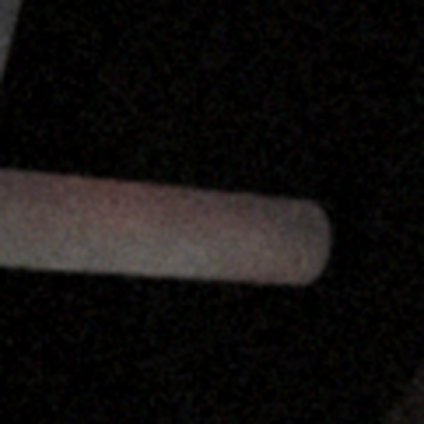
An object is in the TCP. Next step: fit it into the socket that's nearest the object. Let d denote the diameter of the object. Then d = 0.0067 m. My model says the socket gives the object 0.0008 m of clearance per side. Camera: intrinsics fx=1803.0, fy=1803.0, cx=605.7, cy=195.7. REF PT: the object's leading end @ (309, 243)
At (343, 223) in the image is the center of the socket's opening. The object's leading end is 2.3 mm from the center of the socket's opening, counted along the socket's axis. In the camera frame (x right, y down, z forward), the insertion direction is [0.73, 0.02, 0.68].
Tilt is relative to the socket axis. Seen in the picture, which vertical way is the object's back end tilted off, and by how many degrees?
Up, 4°
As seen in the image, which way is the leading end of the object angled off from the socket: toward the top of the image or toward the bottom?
bottom
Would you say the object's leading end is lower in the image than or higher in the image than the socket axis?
lower
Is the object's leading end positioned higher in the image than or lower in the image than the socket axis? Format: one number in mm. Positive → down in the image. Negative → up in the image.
1.6
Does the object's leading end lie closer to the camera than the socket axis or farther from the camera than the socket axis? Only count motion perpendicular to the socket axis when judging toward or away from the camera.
farther
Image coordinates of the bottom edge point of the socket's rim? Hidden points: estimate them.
(343, 275)
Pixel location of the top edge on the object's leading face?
(311, 200)
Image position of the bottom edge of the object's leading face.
(306, 285)
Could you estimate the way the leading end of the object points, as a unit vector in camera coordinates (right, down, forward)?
[0.69, 0.09, 0.72]
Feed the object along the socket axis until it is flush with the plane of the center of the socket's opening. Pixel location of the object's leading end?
(332, 243)
